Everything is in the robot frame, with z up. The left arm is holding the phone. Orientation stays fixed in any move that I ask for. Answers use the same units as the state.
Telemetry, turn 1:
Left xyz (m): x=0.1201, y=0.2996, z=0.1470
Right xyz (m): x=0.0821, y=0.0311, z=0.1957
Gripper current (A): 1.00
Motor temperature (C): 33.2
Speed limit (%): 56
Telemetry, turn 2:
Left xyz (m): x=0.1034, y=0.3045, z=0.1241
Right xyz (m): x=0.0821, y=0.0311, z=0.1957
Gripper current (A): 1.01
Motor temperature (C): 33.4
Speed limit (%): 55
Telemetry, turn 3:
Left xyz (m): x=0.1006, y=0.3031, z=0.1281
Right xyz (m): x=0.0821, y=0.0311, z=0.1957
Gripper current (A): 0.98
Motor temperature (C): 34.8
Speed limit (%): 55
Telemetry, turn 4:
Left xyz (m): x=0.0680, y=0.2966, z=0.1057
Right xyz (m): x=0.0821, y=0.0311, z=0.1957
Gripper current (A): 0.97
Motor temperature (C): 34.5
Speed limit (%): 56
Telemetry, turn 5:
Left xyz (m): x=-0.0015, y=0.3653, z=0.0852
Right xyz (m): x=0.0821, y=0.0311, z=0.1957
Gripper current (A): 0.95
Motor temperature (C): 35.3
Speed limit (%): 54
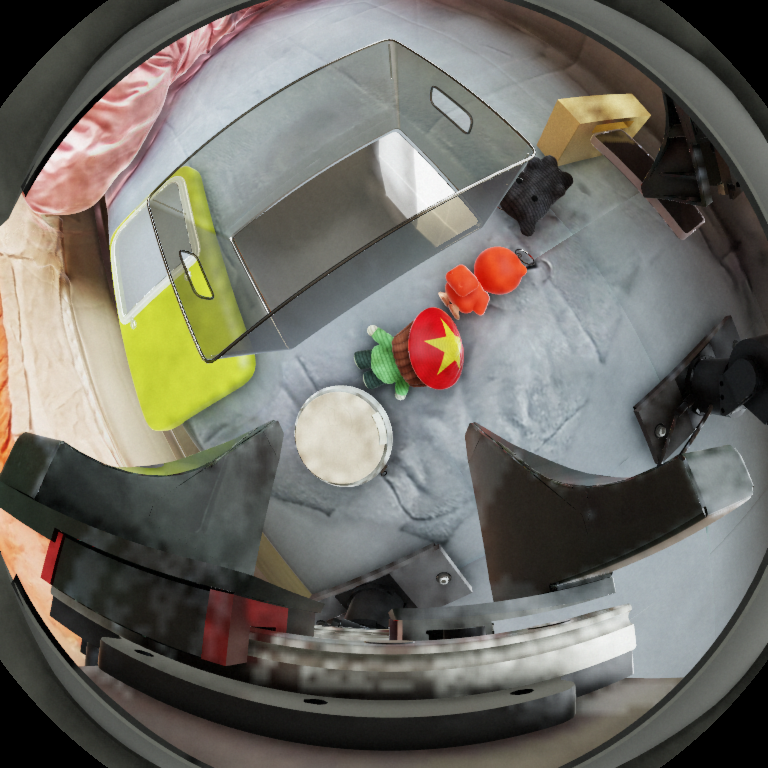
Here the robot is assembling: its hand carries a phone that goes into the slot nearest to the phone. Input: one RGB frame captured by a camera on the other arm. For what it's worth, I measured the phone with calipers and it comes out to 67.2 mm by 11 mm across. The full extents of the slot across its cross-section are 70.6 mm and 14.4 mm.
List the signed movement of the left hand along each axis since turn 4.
x=-0.0695, y=0.0687, z=-0.0205
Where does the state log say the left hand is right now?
x=-0.0015, y=0.3653, z=0.0852
